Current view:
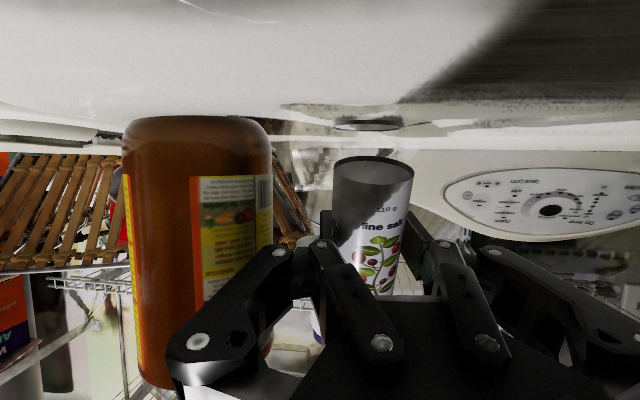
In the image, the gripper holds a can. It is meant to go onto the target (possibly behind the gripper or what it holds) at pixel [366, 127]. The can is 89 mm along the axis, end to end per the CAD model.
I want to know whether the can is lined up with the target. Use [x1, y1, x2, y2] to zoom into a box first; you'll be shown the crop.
[240, 60, 570, 390]
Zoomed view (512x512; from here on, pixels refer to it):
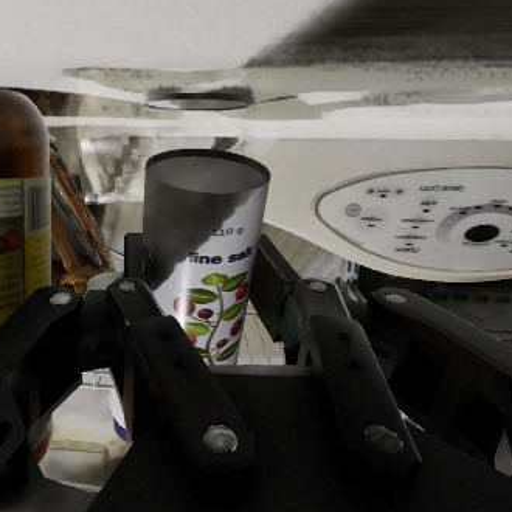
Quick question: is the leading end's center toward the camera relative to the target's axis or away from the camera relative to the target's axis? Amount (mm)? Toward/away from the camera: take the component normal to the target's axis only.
Can't tell exactly from this view: probably between 21.0 mm toward and 0.0 mm. A closer look or another angle would help.
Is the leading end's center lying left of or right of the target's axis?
Right
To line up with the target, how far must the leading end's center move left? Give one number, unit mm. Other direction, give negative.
+4.7
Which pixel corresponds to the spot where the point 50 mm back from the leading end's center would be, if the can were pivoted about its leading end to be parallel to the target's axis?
[200, 315]
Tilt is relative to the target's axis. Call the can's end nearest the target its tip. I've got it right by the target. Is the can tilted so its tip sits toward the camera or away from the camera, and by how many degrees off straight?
Tip toward the camera, 18.9°
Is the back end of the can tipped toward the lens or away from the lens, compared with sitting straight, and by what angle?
Away from the lens, 18.9°
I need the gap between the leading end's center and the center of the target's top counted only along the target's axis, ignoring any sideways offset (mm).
21.7 mm
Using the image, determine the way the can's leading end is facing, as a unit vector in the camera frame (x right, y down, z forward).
[0.02, -0.89, -0.45]
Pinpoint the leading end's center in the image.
[207, 168]
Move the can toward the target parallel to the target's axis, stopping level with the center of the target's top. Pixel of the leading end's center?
[210, 100]
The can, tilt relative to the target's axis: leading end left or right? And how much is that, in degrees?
Right, 3.2 deg
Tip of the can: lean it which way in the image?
Left
